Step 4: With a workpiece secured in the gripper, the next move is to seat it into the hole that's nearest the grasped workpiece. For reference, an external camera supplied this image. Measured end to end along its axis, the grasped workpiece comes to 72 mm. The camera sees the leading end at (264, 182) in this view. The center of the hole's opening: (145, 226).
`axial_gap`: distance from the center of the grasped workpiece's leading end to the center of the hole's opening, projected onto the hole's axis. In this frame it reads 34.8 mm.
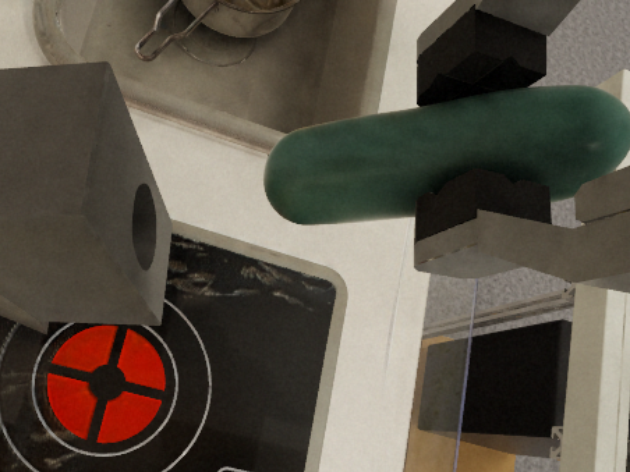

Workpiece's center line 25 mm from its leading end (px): (369, 169)
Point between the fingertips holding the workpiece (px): (434, 164)
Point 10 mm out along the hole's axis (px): (178, 226)
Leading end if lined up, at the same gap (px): (265, 226)
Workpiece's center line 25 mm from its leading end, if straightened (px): (367, 179)
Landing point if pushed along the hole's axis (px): (133, 184)

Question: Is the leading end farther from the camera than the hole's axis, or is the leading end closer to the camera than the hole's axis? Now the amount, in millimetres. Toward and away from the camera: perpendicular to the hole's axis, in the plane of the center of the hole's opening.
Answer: 10 mm closer

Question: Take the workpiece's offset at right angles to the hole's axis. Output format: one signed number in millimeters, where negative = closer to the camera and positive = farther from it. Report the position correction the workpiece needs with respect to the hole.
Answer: 10

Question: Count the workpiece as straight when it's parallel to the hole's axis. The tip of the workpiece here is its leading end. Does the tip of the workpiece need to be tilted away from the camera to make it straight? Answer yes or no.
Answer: no

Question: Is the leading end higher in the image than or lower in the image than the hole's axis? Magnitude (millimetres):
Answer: 11 mm higher

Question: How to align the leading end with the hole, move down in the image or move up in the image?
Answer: Down
